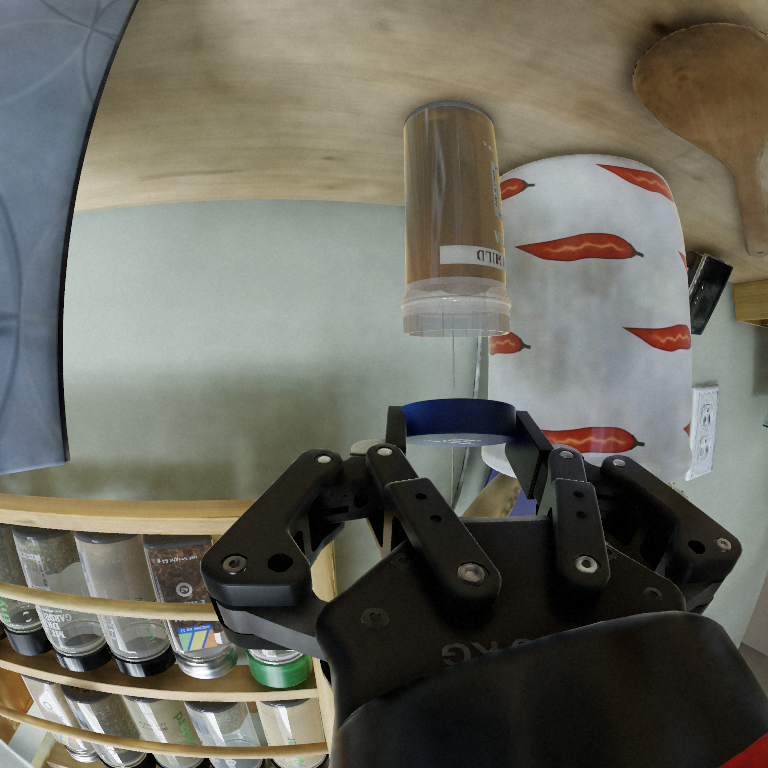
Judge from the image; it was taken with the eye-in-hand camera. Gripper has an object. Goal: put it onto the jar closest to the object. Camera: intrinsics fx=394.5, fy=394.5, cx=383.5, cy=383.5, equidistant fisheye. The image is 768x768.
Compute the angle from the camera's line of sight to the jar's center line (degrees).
86°

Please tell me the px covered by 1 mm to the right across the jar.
2.4

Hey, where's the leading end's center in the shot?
(457, 411)

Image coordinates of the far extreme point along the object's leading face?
(457, 421)

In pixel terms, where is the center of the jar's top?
(456, 334)

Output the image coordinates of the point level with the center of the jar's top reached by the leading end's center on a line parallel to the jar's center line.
(456, 334)

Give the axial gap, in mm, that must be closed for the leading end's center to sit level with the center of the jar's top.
33 mm

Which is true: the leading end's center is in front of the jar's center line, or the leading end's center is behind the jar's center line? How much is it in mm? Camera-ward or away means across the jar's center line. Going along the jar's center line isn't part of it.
Can't tell exactly from this view: somewhere between 17 mm in front and 6 mm behind. I'd look again from closer, or from another side.

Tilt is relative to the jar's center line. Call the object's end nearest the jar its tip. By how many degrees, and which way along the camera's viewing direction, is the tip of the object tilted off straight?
18° away from the camera

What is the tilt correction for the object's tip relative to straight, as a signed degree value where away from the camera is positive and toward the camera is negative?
-18°

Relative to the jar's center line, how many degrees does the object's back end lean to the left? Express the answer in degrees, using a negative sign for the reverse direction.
-1
